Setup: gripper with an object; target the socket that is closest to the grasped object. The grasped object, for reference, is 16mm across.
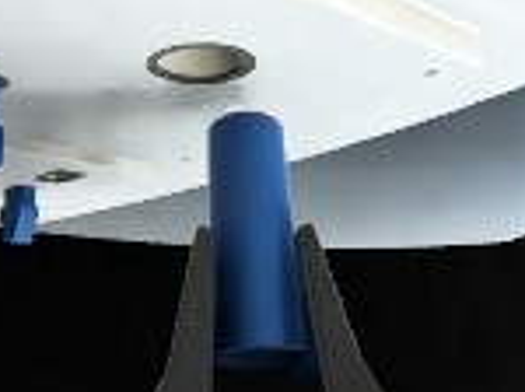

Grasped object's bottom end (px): (245, 131)
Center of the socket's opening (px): (201, 64)
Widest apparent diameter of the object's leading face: 76 px
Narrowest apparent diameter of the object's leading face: 42 px
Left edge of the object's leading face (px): (206, 132)
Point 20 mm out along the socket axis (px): (203, 163)
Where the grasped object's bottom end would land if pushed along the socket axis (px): (243, 87)
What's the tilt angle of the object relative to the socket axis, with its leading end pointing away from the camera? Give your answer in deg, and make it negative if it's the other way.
18
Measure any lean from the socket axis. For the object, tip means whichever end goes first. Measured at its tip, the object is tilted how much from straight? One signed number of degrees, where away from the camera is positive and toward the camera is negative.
+18°
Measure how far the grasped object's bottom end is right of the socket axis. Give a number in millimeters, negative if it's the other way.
8.5
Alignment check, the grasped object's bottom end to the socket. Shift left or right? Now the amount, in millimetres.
Left, 8.5 mm
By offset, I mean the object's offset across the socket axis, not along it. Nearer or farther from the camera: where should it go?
nearer
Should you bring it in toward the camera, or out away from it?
In toward the camera
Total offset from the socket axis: 16.2 mm
